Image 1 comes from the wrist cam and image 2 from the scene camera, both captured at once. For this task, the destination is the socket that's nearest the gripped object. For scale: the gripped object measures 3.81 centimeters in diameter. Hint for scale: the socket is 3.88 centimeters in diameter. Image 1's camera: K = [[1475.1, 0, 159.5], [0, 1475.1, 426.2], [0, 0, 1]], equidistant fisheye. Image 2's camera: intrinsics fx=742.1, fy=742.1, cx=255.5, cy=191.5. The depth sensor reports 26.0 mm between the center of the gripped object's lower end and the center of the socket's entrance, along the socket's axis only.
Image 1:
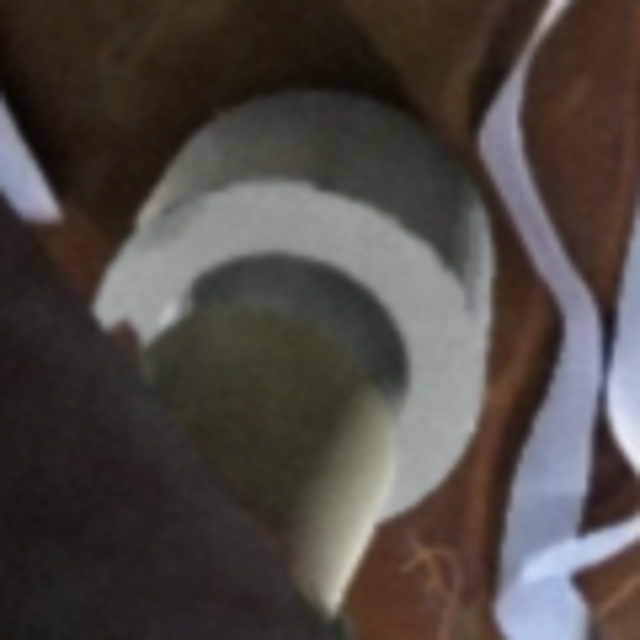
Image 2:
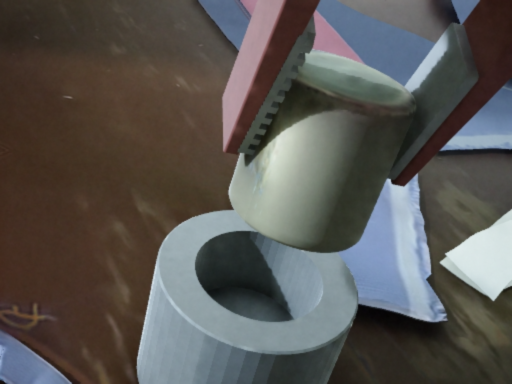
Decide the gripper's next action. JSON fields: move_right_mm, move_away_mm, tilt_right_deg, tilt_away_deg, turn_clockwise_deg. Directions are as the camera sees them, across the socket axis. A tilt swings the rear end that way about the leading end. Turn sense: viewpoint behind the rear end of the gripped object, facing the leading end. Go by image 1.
{"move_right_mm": 0.2, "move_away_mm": 4.9, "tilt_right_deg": 8, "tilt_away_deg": -2, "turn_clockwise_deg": 0}
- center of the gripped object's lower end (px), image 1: [260, 430]
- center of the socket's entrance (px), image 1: [281, 370]
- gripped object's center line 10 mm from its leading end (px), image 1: [236, 467]
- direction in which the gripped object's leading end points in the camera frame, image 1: [0.36, -0.48, 0.80]
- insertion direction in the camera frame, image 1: [0.23, -0.50, 0.84]
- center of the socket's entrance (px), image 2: [259, 273]
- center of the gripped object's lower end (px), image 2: [294, 214]
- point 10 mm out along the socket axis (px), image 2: [267, 247]
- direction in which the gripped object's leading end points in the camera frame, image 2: [-0.29, 0.84, 0.45]
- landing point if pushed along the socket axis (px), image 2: [272, 283]
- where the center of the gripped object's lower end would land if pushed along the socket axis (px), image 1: [289, 342]
